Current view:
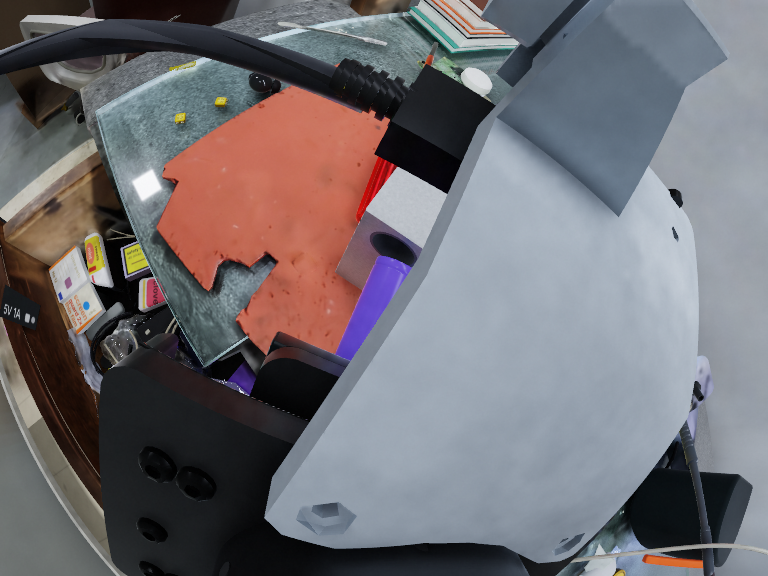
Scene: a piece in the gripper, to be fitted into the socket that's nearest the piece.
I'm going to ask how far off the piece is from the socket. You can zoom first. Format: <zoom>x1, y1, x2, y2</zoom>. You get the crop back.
<zoom>310, 220, 470, 380</zoom>
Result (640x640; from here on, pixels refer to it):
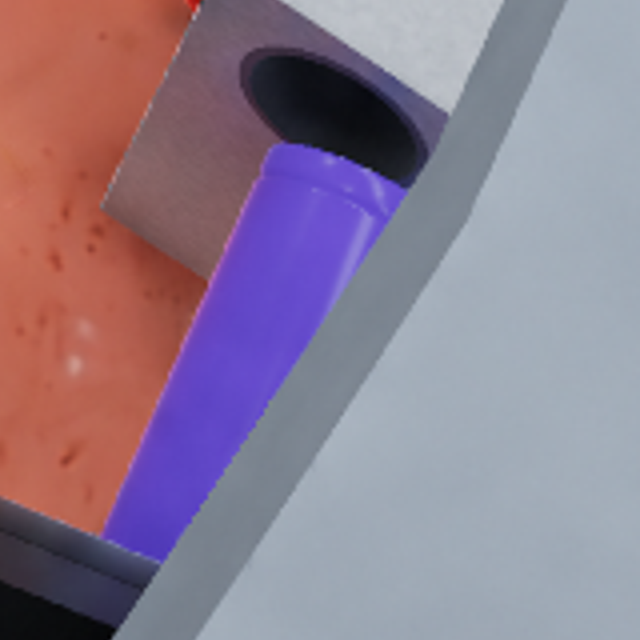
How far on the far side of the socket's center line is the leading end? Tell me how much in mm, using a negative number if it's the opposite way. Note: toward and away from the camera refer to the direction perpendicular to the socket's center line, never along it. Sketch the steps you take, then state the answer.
Leading end at [348, 174], socket at [332, 120]
Gap along the axis ≈ 2.7 mm
Pushed straight in, it lands at [360, 155]
Its miss has a component of 15.6 px farther from the camera
Scale that way ≈ 4.16 px/mm
Offset = 15.6 / 4.16 = 3.8 mm
So: 3.8
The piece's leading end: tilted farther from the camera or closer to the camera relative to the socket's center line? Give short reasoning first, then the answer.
If it were straight, the piece would be seen about 65° from end-on
It's seen about 77° from end-on
Its rear end leans 77 - 65 = 12° farther from the camera, so its leading end points closer to the camera
So: Closer
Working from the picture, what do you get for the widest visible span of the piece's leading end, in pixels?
166
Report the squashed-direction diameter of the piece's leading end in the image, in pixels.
38
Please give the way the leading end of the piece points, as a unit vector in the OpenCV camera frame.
[0.39, -0.91, 0.15]
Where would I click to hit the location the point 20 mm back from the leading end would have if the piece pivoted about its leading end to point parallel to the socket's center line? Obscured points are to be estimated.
[256, 325]
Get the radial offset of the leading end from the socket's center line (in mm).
5.9
